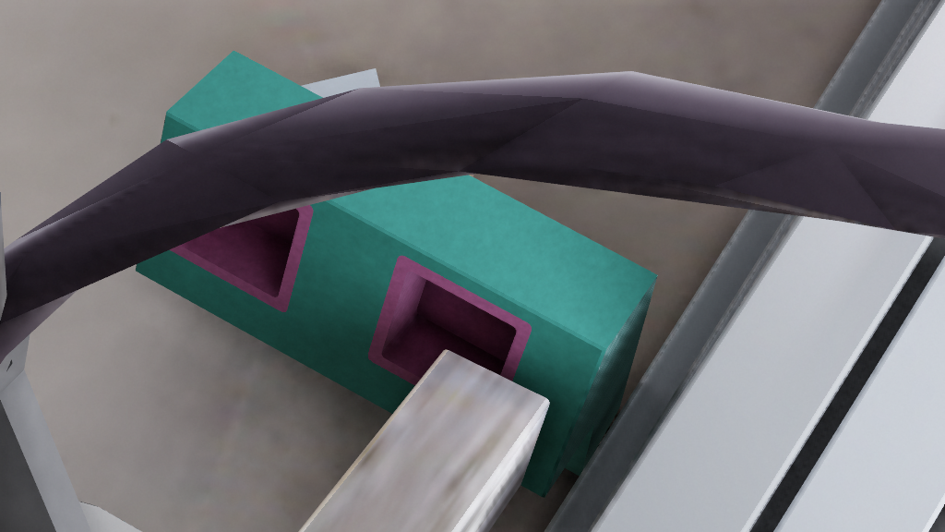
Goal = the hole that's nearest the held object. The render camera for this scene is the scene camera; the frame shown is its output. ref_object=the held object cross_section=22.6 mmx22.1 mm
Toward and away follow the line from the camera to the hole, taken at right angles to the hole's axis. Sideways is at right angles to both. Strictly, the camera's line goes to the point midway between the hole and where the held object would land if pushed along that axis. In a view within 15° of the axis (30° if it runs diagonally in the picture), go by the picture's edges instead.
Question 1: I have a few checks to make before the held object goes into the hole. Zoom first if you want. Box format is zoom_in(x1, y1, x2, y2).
zoom_in(330, 152, 710, 532)
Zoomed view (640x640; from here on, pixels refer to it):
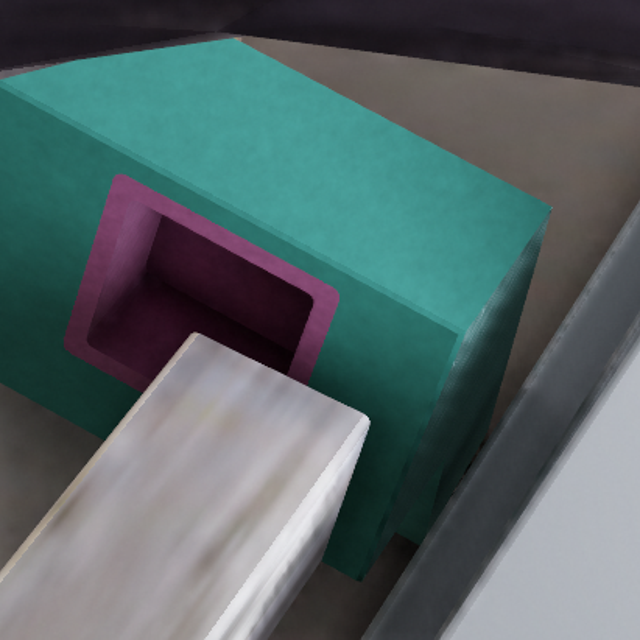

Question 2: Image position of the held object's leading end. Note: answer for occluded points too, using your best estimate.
(256, 449)

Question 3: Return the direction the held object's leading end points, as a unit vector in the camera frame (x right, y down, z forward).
[0.40, -0.48, 0.78]

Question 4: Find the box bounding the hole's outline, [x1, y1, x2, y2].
[84, 197, 316, 441]

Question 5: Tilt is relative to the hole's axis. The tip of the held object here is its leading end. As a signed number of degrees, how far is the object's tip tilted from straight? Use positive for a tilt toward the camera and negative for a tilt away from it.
-5°

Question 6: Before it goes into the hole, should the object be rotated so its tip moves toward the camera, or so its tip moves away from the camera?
It should be rotated so its tip moves toward the camera.

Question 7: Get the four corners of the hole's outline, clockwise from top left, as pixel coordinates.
(130, 197), (316, 297), (262, 441), (84, 343)

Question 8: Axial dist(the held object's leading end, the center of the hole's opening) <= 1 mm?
no

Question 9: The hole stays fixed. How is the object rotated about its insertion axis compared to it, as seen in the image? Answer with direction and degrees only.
counterclockwise 3 degrees

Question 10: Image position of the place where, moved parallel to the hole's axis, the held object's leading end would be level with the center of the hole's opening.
(292, 399)

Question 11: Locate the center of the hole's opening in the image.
(197, 320)

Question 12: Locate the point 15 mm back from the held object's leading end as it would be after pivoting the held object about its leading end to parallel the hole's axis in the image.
(195, 531)

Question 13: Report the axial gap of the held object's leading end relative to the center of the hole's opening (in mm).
9.4

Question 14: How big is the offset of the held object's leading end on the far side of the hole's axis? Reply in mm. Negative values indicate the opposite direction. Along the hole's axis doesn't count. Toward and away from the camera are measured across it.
0.8

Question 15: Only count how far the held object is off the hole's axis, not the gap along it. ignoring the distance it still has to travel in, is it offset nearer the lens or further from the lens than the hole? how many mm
further from the lens, 0.8 mm

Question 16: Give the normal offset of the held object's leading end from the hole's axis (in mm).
13.8
